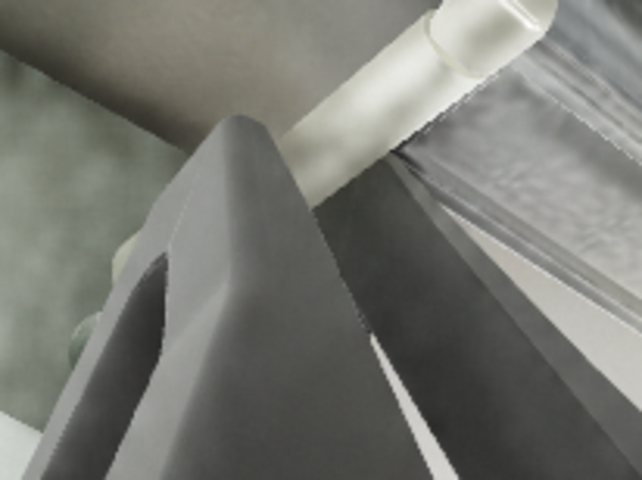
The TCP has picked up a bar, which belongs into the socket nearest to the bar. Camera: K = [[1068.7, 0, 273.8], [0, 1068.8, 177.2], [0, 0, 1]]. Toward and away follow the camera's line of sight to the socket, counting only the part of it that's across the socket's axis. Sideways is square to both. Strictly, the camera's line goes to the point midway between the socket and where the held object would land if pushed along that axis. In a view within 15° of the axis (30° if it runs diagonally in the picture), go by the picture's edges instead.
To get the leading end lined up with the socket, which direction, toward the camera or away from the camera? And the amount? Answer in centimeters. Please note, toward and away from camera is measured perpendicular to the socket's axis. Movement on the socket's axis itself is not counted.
Toward, 0.79 cm
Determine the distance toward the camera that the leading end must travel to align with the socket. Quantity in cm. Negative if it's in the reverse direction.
0.79
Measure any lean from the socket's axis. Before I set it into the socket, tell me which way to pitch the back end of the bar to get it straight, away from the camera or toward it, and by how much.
Away from the camera by 2°
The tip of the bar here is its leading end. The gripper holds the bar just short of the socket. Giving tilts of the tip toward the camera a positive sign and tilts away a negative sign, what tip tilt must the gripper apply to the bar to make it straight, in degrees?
+2°
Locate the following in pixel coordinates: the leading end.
(153, 287)
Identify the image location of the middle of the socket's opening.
(141, 367)
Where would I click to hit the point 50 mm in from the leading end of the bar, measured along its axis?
(464, 26)
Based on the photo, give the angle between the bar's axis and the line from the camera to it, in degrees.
37°
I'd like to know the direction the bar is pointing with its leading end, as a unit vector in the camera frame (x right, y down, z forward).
[-0.54, 0.46, 0.70]
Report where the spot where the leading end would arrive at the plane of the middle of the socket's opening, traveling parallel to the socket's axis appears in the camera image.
(148, 295)
